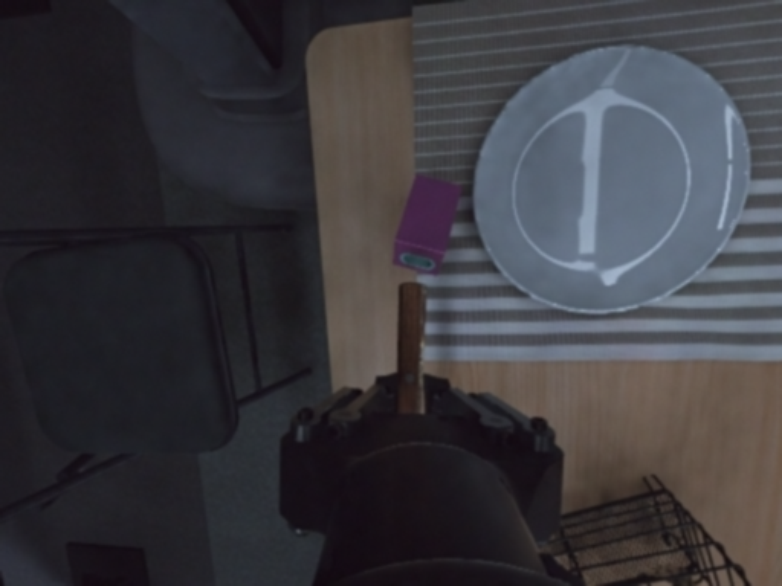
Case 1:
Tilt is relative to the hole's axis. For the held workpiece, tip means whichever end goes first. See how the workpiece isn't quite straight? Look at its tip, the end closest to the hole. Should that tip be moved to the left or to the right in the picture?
Right

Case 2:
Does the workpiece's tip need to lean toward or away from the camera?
It needs to lean away from the camera.

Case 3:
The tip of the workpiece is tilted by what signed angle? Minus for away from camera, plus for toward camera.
+14.1°
